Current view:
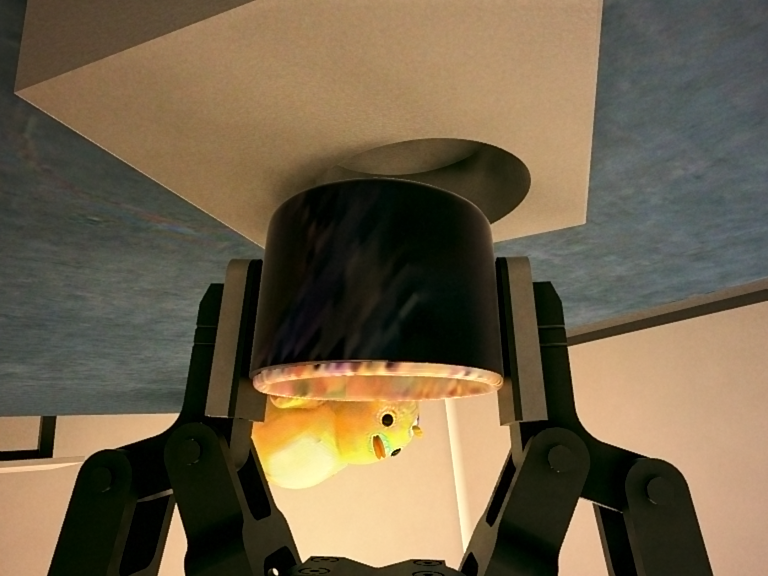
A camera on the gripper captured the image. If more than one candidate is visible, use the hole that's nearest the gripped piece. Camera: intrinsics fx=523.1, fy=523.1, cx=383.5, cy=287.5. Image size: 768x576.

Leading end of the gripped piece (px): (378, 225)
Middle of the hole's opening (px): (417, 202)
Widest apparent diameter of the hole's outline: 225 px
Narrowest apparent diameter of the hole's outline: 104 px
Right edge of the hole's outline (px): (530, 189)
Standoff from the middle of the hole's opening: 7 mm
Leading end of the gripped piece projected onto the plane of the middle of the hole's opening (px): (376, 201)
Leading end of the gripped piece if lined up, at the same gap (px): (420, 226)
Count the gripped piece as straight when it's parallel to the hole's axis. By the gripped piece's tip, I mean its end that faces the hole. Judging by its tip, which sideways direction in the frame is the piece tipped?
Right
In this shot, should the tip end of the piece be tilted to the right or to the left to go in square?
It should be tilted to the left.
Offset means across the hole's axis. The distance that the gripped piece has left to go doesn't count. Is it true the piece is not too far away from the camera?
Yes
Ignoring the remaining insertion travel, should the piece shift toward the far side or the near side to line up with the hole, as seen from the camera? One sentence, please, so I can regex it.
It should shift toward the far side.
